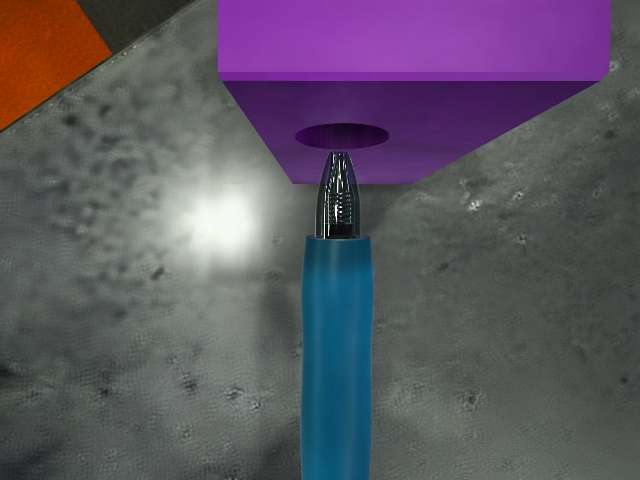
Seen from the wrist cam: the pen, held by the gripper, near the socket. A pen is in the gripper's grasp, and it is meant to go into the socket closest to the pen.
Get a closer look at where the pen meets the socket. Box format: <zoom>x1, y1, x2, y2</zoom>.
<zoom>110, 40, 460, 390</zoom>
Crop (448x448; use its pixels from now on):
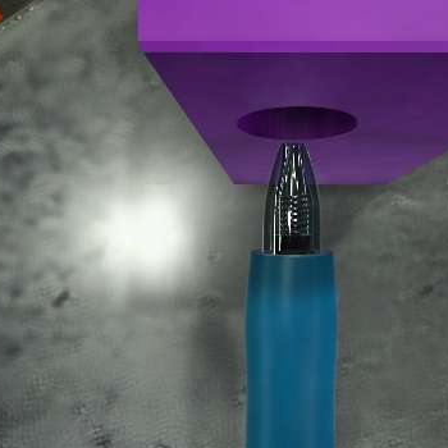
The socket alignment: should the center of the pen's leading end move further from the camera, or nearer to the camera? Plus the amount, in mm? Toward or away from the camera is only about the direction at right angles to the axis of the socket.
0.1 mm nearer
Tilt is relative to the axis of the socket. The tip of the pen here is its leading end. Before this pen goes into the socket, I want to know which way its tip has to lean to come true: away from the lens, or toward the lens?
Away from the lens
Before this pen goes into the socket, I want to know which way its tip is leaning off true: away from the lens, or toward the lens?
Toward the lens
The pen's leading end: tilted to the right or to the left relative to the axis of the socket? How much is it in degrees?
0 deg
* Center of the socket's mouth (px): (296, 125)
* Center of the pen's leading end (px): (292, 144)
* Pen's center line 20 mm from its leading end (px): (291, 316)
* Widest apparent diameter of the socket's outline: 121 px
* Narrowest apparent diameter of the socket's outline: 34 px
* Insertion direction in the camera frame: [0.01, -1.00, -0.02]
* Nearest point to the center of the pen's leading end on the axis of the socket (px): (296, 143)
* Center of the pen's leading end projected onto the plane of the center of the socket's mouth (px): (292, 125)
